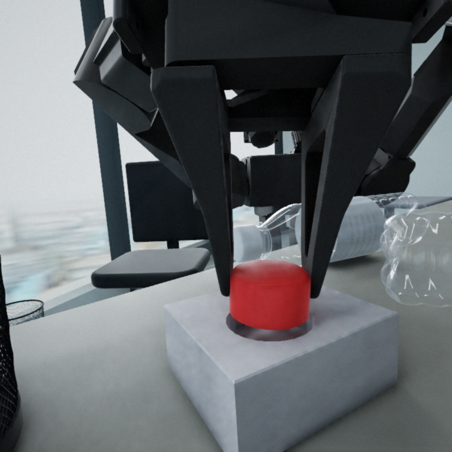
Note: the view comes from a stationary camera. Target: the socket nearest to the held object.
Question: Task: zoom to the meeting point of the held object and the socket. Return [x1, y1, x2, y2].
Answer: [160, 260, 350, 450]
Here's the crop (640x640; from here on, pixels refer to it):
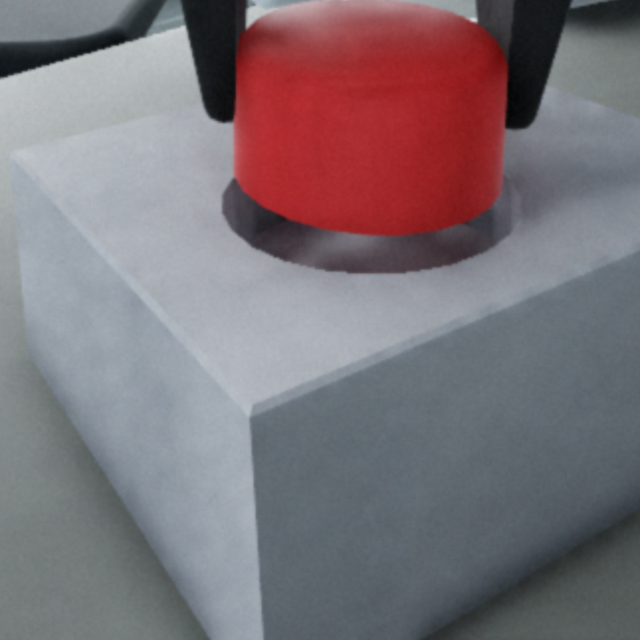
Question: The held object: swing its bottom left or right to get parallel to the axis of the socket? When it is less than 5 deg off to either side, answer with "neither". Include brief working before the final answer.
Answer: Bottom at (365, 166)
10 mm back along its center line: (367, 83)
If it were straight, that would be at (361, 82)
The difference has a component of 5.5 px right
At about 8.96 px/mm, that's 5.5 / 8.96 = 0.6 mm
Its back end leans asin(0.6 / 10) = 3° that way, so its bottom points left
Answer: neither
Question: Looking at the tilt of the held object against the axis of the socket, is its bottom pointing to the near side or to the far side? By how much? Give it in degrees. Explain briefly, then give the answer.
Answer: If it were straight, the held object would be seen about 66° from end-on
It's seen about 64° from end-on
Its back end leans 66 - 64 = 2° to the near side, so its bottom points to the far side
Answer: far side, 2 deg
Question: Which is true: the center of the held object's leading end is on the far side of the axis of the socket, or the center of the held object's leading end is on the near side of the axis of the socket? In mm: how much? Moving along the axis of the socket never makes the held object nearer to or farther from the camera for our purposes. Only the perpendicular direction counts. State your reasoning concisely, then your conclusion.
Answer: Bottom at (365, 166), socket at (368, 196)
Gap along the axis ≈ 3.3 mm
Pushed straight in, it lands at (366, 193)
Its miss has a component of 2.4 px to the far side
Scale that way ≈ 3.96 px/mm
Offset = 2.4 / 3.96 = 0.6 mm
Answer: far side, 0.6 mm
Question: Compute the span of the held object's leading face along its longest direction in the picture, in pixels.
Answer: 270 px
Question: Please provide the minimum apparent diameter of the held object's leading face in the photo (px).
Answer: 121 px
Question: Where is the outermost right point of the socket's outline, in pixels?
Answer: (520, 195)
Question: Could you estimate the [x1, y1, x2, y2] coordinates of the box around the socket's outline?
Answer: [221, 137, 521, 274]
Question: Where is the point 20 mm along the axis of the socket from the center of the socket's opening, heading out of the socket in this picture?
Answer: (361, 26)
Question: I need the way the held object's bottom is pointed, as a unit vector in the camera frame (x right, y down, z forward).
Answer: [0.00, 0.98, 0.18]
